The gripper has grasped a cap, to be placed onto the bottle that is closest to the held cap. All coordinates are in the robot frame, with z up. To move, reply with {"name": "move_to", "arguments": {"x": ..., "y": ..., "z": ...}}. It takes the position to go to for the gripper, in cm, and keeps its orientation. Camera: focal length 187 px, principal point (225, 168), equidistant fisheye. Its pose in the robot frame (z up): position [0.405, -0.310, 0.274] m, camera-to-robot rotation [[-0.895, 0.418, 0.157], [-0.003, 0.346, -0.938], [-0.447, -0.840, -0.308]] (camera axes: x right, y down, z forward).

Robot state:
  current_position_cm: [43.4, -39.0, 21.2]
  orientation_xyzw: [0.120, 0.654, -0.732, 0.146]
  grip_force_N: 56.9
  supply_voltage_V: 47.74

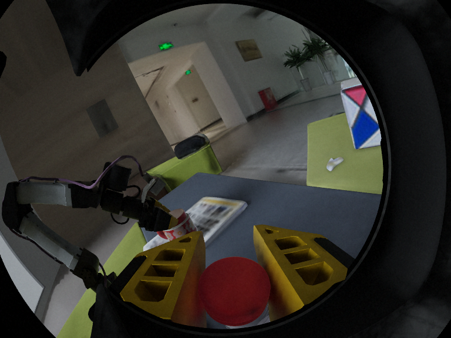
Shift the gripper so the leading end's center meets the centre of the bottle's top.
{"name": "move_to", "arguments": {"x": 43.4, "y": -39.0, "z": 20.5}}
